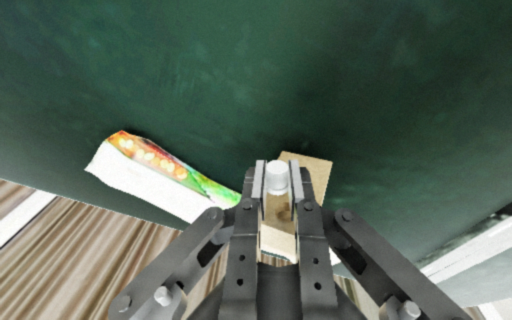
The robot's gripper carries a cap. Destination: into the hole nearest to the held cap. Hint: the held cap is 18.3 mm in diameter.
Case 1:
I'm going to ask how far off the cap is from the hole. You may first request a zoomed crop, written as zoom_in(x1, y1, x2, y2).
zoom_in(220, 150, 320, 250)
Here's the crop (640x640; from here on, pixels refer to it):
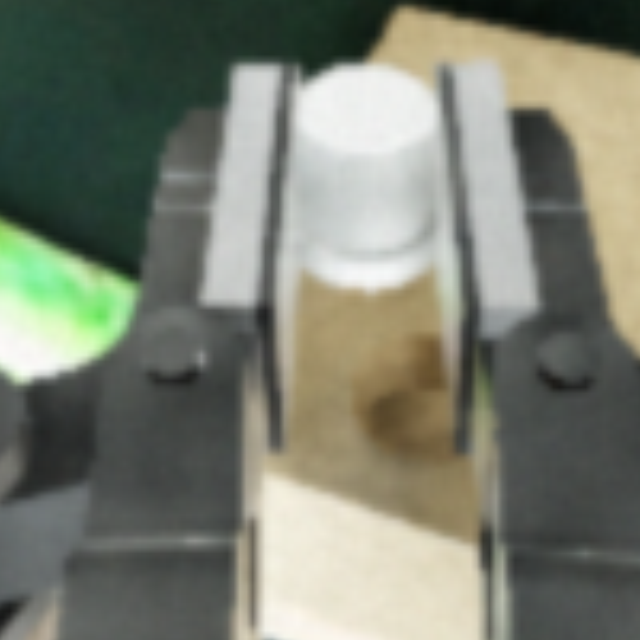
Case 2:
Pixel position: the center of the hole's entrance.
(429, 395)
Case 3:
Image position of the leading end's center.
(363, 231)
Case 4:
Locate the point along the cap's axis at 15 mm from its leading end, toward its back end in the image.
(365, 133)
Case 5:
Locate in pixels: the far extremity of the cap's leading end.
(367, 176)
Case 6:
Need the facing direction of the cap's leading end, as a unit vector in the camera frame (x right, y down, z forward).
[0.05, 0.79, 0.62]
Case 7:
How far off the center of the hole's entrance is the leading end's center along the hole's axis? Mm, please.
26.6 mm
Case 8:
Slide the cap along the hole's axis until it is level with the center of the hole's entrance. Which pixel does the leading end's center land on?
(361, 376)
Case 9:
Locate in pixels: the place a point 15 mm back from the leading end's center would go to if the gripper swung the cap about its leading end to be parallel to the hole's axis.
(365, 134)
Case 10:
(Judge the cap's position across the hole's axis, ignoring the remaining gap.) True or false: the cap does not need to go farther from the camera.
True
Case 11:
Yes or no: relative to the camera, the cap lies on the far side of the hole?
Yes
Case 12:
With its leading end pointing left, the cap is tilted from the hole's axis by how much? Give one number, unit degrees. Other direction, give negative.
0.2
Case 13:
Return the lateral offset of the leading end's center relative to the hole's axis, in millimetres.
8.9 mm
